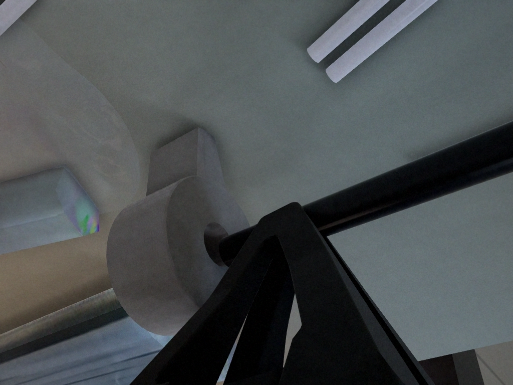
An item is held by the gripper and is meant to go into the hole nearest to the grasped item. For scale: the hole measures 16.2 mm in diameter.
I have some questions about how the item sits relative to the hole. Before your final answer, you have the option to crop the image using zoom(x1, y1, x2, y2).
zoom(150, 190, 270, 310)
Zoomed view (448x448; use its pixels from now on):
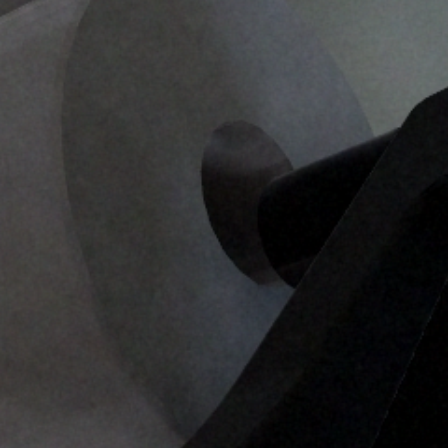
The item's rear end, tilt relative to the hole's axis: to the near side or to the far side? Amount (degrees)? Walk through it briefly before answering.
If it were straight, the item would be seen about 57° from end-on
It's seen about 52° from end-on
Its rear end leans 57 - 52 = 5° to the near side, so its leading end points to the far side
Final answer: near side, 5 degrees
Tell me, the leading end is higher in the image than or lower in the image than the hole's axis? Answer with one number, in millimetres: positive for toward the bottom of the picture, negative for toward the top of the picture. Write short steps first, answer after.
Leading end at (299, 234), hole at (257, 202)
Gap along the axis ≈ 3.0 mm
Pushed straight in, it lands at (273, 243)
Its miss has a component of 43.6 px toward the bottom of the picture
Scale that way ≈ 10.71 px/mm
Offset = 43.6 / 10.71 = 4.1 mm
Final answer: 4.1
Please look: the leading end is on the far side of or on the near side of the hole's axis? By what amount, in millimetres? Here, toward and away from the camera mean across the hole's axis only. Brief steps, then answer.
Leading end at (299, 234), hole at (257, 202)
Gap along the axis ≈ 3.0 mm
Pushed straight in, it lands at (273, 243)
Its miss has a component of 1.9 px to the far side
Scale that way ≈ 6.02 px/mm
Offset = 1.9 / 6.02 = 0.3 mm
Final answer: far side, 0.3 mm
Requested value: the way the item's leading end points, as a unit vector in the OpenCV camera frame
[-0.78, 0.36, 0.51]
